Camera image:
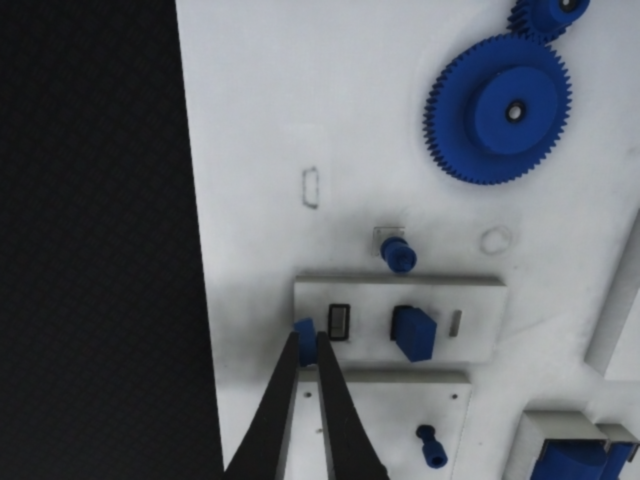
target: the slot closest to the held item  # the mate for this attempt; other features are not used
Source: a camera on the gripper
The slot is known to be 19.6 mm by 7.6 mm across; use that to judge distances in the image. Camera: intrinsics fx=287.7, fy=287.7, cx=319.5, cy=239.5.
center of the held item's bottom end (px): [308, 335]
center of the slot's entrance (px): [338, 323]
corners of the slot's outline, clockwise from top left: [332, 307], [346, 307], [344, 337], [330, 337]
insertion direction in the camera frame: [-0.01, -0.30, 0.95]
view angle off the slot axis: 34°
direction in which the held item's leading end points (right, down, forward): [-0.03, 0.04, 1.00]
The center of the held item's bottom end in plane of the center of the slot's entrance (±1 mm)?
no
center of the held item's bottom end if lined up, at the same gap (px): [339, 333]
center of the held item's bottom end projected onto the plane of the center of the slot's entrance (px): [309, 324]
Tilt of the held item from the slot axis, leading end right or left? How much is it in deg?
2° left
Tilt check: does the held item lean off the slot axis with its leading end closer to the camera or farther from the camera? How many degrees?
20° farther
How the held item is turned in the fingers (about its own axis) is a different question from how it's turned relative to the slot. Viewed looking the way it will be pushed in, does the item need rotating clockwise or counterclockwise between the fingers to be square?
clockwise
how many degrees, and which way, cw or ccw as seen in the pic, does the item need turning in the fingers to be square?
15° cw
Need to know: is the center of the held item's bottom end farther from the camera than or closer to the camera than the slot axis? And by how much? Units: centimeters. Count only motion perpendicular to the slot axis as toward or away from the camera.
0.03 cm farther
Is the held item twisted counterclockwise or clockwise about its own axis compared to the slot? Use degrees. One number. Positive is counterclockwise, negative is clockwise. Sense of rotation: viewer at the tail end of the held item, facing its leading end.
15
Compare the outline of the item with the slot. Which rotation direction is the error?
Counterclockwise
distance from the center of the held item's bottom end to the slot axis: 1.64 cm
